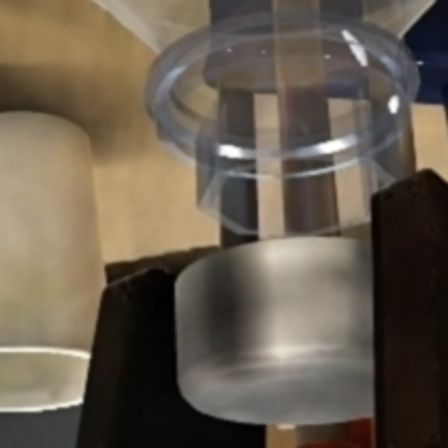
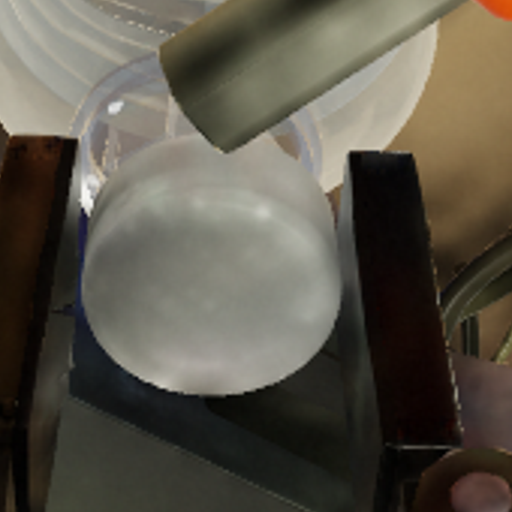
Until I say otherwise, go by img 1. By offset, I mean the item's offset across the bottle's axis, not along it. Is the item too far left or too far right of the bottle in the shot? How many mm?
Left, 0.6 mm

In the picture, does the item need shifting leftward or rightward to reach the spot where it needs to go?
It needs shifting rightward.

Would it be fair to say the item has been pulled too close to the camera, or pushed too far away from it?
pushed
